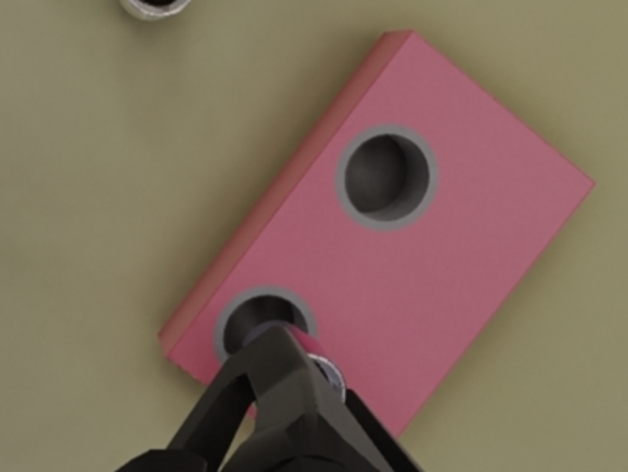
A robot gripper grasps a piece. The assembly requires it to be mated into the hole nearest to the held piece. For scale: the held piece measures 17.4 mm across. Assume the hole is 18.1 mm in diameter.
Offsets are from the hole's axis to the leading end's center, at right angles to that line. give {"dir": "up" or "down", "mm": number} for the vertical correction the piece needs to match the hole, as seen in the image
{"dir": "up", "mm": 2.6}

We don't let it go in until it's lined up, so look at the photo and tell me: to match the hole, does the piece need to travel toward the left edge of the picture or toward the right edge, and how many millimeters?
Toward the left edge, 1.2 mm

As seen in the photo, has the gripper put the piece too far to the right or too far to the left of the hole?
It has put it too far to the right.

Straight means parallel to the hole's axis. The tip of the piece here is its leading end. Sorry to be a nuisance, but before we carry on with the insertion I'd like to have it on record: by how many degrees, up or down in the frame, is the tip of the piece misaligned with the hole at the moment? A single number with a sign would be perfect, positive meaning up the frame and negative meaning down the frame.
+5°

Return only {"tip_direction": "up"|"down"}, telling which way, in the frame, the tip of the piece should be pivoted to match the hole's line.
{"tip_direction": "down"}
